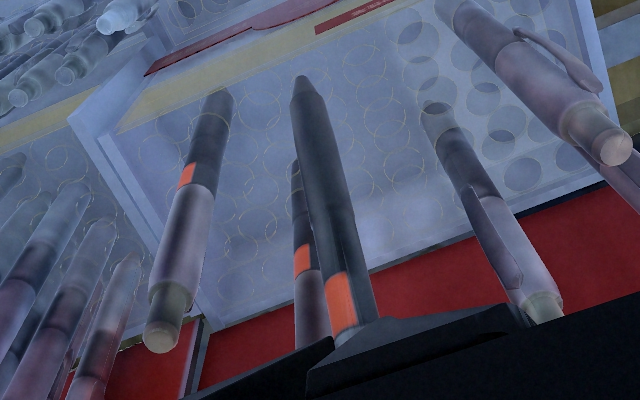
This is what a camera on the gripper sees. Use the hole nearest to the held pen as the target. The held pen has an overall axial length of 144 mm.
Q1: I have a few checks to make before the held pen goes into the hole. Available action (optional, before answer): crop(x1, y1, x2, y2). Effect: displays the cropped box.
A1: crop(210, 0, 370, 160)
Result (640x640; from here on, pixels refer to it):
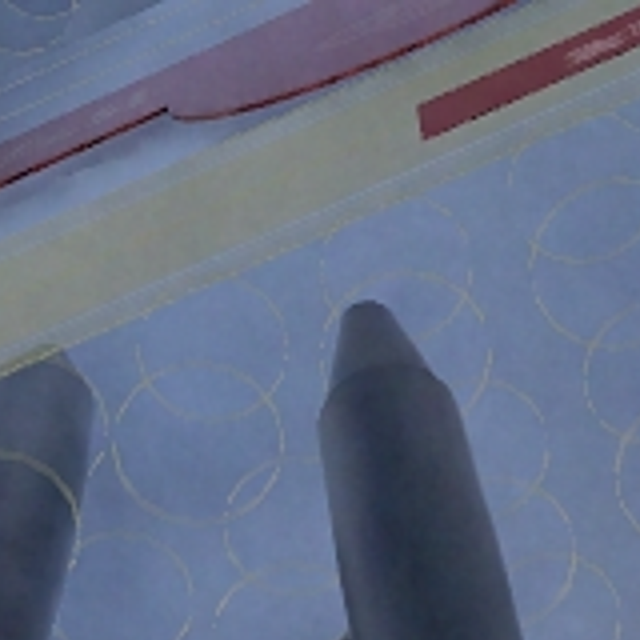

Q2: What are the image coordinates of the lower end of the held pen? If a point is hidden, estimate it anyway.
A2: (364, 314)

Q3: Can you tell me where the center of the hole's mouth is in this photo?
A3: (405, 358)

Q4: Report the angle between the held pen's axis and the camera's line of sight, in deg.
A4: 35

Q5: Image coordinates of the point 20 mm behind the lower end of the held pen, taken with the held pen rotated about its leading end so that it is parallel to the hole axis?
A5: (366, 384)

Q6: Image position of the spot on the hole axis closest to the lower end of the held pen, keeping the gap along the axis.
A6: (406, 370)

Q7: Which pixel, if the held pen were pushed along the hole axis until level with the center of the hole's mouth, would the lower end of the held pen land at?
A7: (363, 302)

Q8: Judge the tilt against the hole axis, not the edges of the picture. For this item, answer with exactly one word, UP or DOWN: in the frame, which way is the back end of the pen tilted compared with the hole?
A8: DOWN

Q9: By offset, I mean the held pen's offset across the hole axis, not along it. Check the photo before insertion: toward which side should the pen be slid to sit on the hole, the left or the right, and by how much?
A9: The right, 3.1 mm

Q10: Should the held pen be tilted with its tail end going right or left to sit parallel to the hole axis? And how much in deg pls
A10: 7 degrees left

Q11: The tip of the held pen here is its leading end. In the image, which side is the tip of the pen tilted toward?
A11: Left

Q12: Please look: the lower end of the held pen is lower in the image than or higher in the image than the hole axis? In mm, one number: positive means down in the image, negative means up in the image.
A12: -4.2

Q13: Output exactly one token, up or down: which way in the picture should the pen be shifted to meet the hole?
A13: down

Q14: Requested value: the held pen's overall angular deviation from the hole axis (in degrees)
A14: 22
